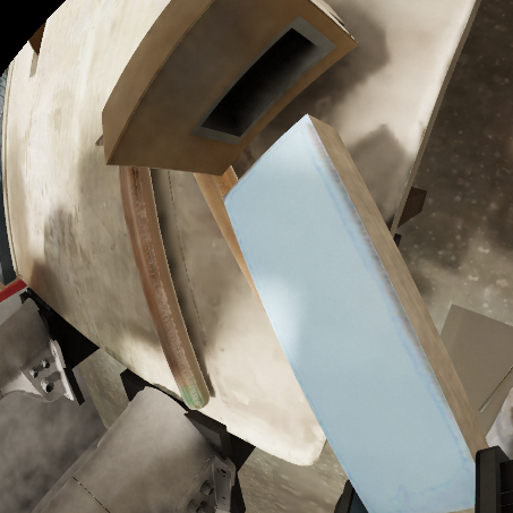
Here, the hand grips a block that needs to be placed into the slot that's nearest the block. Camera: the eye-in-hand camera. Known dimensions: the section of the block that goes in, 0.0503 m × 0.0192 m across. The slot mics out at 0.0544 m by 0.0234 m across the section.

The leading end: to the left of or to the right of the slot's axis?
Left
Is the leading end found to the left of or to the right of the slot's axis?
Left
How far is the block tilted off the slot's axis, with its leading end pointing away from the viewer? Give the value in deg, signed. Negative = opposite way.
-1
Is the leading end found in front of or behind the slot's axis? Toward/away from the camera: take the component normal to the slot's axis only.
Behind
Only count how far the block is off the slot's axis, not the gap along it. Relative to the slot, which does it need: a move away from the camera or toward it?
toward
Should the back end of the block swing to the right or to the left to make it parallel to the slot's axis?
Right
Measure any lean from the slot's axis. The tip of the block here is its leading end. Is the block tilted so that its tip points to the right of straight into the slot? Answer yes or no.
yes
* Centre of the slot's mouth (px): (261, 86)
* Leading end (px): (276, 162)
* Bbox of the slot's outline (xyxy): [200, 27, 326, 136]
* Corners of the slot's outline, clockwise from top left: (291, 27), (326, 53), (240, 136), (200, 126)
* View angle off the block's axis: 55°
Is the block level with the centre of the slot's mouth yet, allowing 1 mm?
No
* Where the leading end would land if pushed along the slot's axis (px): (252, 113)
